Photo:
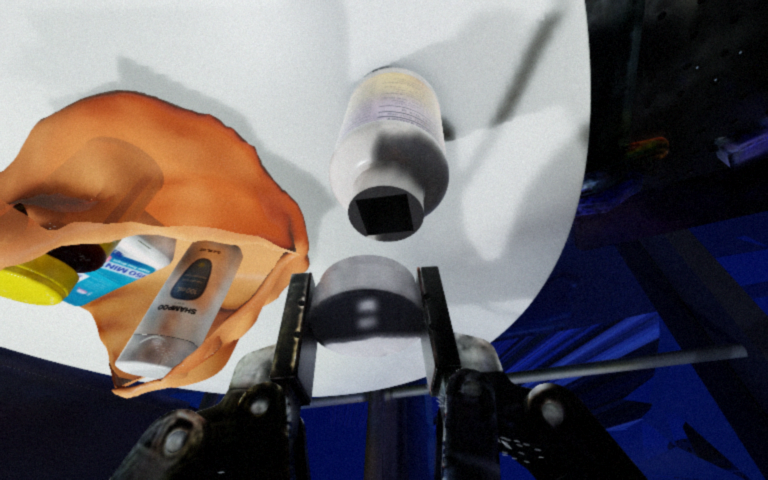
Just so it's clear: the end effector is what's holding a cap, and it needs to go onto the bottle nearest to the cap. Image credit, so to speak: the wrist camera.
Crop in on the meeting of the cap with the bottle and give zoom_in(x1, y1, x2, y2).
zoom_in(250, 140, 470, 360)
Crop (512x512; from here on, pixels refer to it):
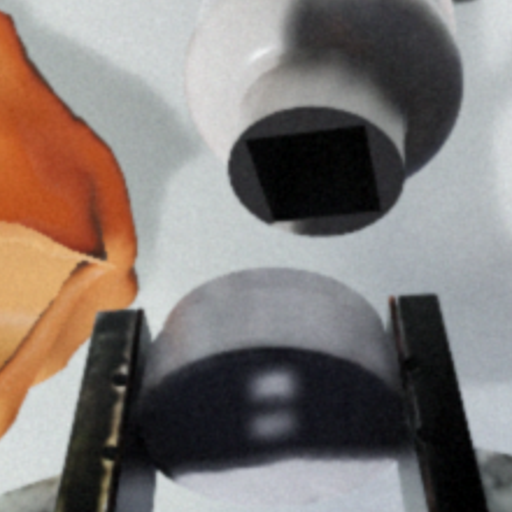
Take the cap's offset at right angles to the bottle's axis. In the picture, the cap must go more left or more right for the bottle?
More right
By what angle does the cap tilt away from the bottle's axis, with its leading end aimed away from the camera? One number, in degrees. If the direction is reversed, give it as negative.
8
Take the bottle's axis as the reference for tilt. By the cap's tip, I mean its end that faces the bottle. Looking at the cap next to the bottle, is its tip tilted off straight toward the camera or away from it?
Its tip is tilted off away from the camera.
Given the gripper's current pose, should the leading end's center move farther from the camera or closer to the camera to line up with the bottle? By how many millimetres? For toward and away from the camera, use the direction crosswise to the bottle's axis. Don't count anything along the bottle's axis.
Closer, 9.9 mm
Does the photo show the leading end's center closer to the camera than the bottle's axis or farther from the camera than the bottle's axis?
Farther
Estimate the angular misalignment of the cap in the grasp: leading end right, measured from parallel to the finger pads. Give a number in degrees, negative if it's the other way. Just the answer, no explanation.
2
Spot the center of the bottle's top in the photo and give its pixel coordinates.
(315,177)
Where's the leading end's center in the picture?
(274,349)
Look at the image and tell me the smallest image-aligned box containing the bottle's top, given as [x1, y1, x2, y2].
[228, 106, 404, 237]
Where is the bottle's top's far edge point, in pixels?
(309,237)
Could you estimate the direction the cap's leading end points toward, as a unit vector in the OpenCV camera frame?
[-0.02, -0.64, 0.77]
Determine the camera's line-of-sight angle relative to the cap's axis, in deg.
49°
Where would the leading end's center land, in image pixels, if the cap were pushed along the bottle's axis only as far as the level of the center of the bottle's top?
(289,213)
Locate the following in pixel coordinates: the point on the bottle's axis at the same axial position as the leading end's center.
(304,316)
